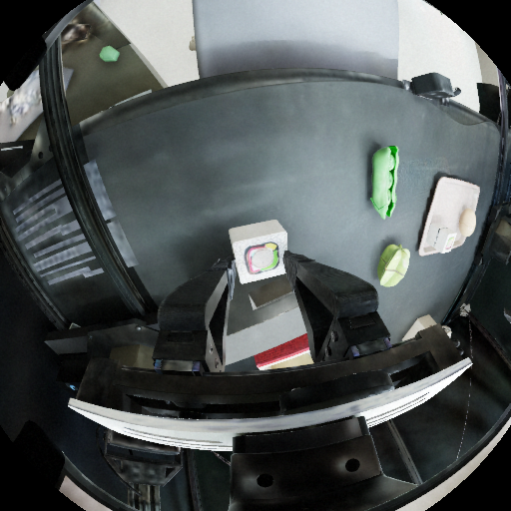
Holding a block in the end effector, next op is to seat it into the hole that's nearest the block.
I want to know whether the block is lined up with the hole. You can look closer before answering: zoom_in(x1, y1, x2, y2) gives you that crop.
zoom_in(160, 210, 300, 350)
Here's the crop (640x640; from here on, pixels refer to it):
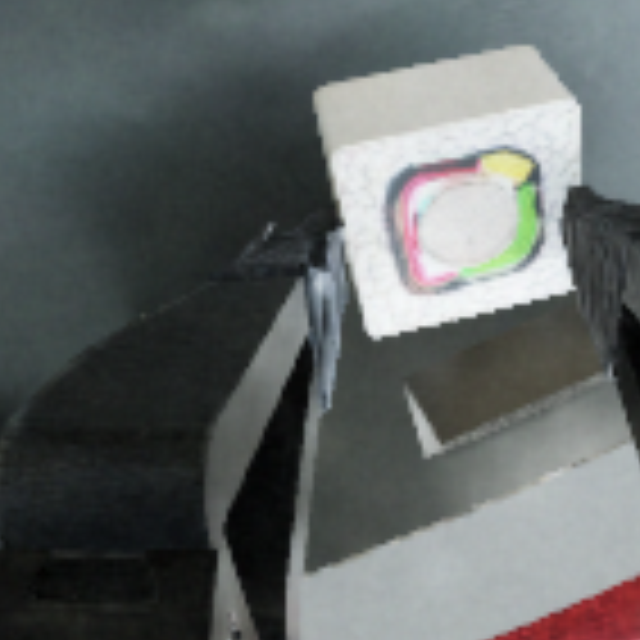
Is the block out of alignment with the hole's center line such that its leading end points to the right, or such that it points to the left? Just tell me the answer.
Left
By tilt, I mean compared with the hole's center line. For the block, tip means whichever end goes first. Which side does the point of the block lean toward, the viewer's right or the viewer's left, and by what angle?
The viewer's left, 14.3°
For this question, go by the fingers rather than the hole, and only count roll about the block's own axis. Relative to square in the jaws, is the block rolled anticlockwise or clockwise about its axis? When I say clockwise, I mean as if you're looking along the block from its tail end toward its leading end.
Anticlockwise
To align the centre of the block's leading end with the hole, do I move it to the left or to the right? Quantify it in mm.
Left, 0.2 mm
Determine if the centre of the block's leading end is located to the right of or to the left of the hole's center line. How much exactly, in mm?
Right, 0.2 mm
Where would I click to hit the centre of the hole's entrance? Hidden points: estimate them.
(506, 375)
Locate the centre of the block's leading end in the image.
(462, 277)
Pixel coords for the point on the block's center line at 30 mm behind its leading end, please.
(446, 127)
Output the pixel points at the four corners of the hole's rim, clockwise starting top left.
(401, 377), (579, 297), (622, 371), (426, 459)
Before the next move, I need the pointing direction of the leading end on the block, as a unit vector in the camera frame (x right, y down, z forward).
[0.10, 0.81, 0.57]
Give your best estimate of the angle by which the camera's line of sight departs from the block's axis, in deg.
50.9 degrees
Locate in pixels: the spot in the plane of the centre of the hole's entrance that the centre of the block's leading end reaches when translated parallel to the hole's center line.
(508, 375)
